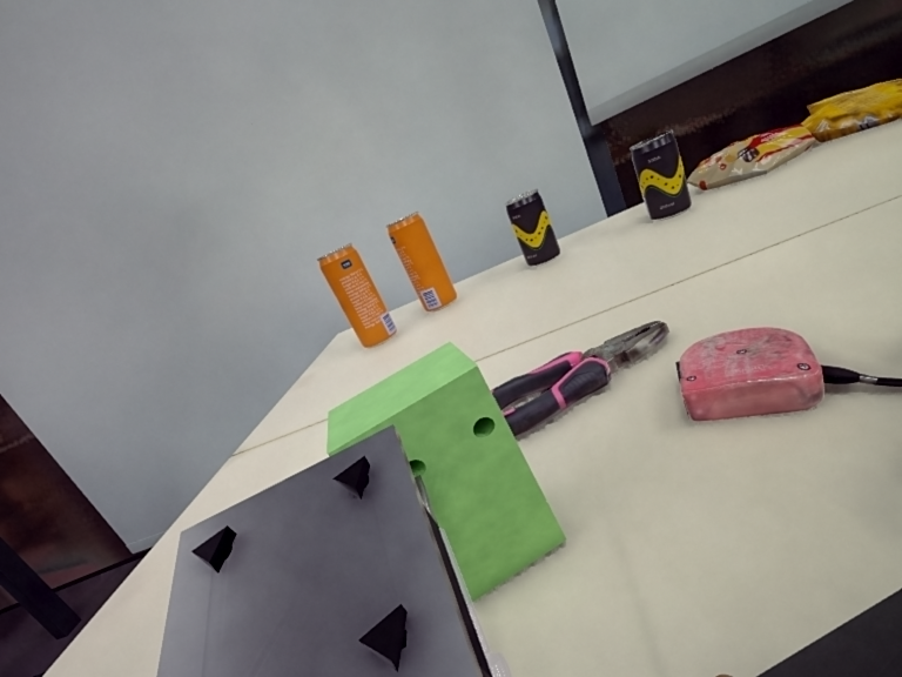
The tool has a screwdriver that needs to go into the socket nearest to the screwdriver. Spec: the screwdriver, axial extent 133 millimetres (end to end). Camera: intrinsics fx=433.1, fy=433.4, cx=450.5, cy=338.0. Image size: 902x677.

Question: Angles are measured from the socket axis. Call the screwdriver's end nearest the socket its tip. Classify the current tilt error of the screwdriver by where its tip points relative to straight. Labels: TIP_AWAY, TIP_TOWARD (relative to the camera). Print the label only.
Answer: TIP_TOWARD

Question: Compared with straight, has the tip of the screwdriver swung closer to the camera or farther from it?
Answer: closer

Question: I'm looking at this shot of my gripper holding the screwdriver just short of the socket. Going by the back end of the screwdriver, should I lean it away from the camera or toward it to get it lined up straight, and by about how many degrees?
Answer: Toward the camera, 21.6°
